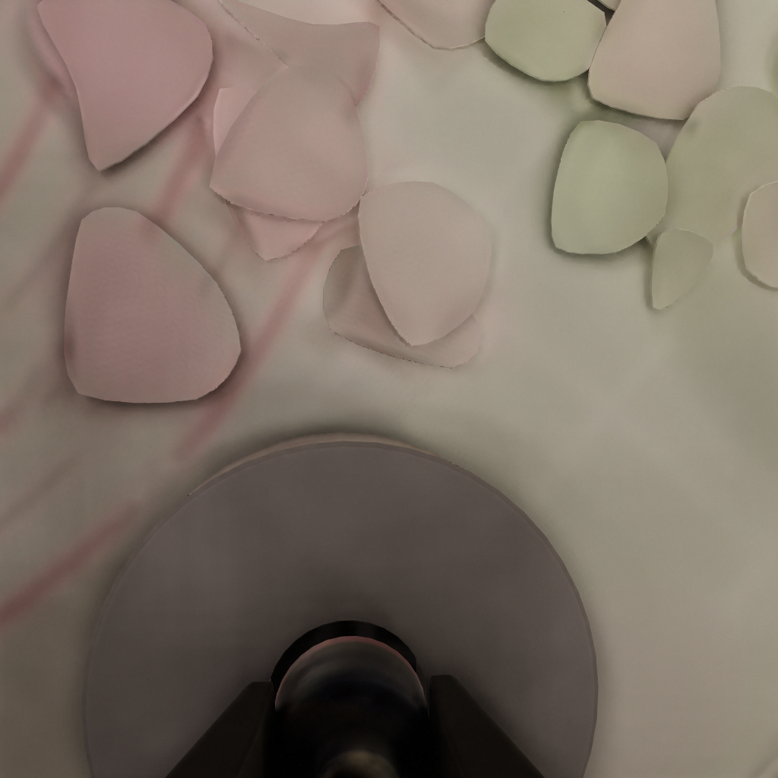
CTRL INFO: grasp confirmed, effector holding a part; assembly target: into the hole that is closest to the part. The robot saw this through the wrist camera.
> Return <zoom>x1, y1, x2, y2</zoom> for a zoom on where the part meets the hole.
<zoom>210, 438, 550, 778</zoom>
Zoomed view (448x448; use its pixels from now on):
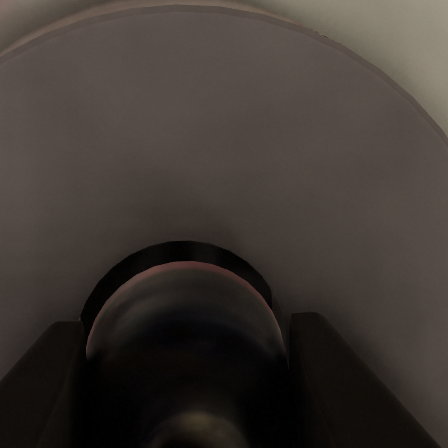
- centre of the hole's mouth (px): (181, 346)
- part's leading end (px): (185, 361)
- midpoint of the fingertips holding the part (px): (188, 368)
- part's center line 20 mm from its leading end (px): (190, 431)
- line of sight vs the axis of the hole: 20 deg
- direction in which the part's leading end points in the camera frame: [-0.07, 0.08, 0.99]
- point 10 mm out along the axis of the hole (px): (185, 383)
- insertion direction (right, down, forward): [-0.09, 0.00, 1.00]
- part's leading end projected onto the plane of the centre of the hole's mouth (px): (183, 348)
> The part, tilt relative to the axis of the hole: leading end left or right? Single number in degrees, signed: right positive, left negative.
1
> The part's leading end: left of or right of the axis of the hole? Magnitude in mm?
right, 0.2 mm
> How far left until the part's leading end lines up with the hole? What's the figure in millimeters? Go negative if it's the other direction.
0.2
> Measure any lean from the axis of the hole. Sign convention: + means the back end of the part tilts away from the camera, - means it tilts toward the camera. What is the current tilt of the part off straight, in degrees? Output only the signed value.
-5
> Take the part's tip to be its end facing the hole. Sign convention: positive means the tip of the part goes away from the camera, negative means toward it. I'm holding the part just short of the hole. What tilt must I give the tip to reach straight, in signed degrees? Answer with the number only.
-5
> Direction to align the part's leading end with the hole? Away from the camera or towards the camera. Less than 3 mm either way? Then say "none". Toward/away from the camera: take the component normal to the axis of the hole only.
none
